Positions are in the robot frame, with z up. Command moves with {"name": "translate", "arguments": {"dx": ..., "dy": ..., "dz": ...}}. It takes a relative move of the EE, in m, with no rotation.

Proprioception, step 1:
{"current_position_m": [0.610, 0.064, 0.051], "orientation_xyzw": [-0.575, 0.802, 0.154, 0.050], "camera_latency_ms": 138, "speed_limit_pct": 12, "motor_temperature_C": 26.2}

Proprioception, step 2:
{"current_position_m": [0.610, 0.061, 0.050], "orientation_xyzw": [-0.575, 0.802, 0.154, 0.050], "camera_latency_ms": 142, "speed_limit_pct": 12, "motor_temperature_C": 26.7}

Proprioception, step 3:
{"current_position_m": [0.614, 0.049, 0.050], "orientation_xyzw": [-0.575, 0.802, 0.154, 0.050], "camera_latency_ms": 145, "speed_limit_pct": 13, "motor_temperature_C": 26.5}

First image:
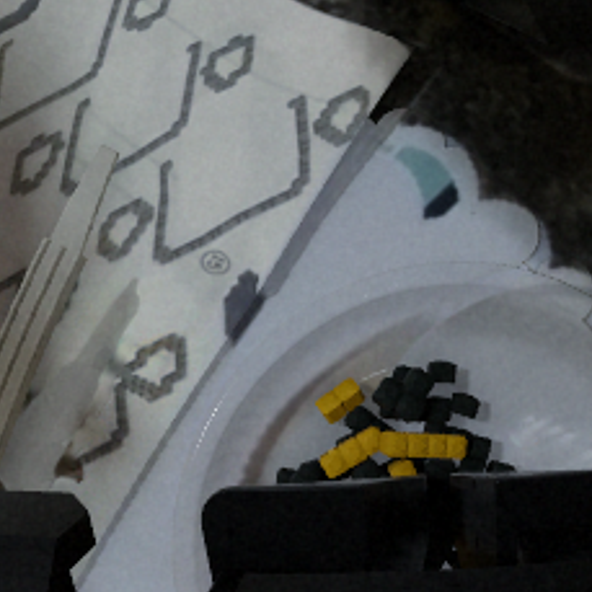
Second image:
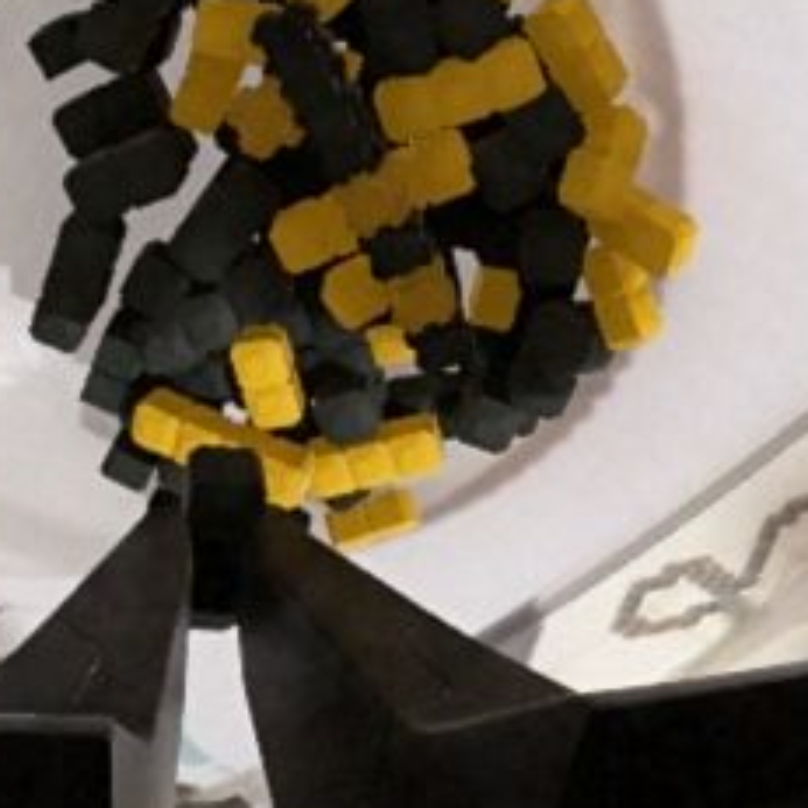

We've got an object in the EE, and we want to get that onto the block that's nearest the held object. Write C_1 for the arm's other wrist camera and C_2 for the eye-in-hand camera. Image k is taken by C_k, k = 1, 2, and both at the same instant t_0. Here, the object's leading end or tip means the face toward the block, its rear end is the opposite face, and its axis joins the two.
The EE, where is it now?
[0.614, 0.049, 0.050]
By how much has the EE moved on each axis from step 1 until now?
[0.004, -0.015, -0.001]
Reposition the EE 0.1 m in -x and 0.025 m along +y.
{"name": "translate", "arguments": {"dx": -0.100, "dy": 0.025, "dz": 0.000}}
